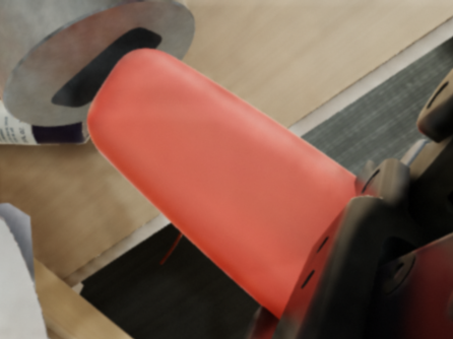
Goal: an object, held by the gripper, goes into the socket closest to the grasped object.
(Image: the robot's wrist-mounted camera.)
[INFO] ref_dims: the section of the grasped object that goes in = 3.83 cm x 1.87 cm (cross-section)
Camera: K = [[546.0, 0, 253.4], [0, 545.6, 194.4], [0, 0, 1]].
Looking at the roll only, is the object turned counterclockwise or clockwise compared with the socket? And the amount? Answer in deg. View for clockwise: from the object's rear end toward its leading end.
6.0 deg clockwise
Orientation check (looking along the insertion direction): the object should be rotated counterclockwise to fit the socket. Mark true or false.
True
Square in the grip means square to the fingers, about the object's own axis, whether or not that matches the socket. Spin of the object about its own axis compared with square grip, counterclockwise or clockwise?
clockwise
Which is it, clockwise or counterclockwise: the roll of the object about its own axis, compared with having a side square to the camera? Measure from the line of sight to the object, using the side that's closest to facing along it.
counterclockwise
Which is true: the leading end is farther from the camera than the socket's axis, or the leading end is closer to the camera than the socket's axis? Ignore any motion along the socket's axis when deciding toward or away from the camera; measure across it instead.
closer
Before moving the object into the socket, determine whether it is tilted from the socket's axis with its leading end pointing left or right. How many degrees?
19.7 deg left
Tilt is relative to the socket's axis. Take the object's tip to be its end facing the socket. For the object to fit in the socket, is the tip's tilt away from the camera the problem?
Yes
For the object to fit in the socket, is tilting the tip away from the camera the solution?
No
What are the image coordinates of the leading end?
[111, 84]
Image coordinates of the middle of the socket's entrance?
[106, 70]
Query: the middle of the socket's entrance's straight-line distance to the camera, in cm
18.2 cm
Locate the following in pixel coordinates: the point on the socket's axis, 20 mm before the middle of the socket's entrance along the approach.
[136, 123]
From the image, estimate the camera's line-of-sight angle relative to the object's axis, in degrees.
58.4
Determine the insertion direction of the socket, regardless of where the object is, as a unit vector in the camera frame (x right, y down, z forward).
[-0.50, -0.85, 0.14]
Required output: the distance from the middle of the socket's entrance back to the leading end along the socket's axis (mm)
6
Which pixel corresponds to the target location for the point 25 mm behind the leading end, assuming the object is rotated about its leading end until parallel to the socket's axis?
[150, 152]
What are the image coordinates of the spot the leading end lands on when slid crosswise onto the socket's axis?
[115, 86]
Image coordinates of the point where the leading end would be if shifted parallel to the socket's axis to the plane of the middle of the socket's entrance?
[102, 67]
